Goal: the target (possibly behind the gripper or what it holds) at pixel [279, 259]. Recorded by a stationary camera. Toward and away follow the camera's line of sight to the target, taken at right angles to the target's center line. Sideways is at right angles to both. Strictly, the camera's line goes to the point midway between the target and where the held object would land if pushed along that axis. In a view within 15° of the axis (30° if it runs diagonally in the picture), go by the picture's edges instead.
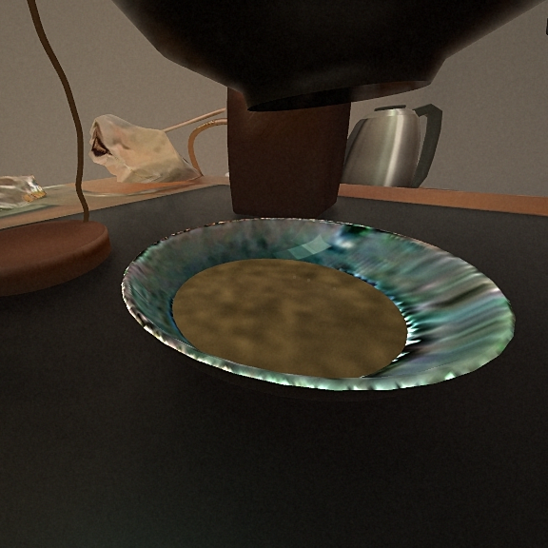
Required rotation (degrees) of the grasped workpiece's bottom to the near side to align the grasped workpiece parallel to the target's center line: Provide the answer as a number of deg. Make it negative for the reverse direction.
-0.7

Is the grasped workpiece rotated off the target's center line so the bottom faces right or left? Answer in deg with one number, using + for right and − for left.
0.7

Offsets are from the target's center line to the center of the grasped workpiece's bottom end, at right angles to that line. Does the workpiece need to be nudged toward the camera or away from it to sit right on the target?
Away from it

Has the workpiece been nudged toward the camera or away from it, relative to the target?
Toward it
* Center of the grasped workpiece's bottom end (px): (327, 99)
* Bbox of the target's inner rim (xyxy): [130, 219, 497, 373]
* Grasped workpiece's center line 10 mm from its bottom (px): (335, 30)

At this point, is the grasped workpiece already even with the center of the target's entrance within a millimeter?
No
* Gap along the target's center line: 35.6 mm
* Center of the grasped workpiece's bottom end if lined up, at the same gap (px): (292, 106)
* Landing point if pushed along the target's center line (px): (305, 273)
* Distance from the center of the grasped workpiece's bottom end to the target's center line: 9.5 mm
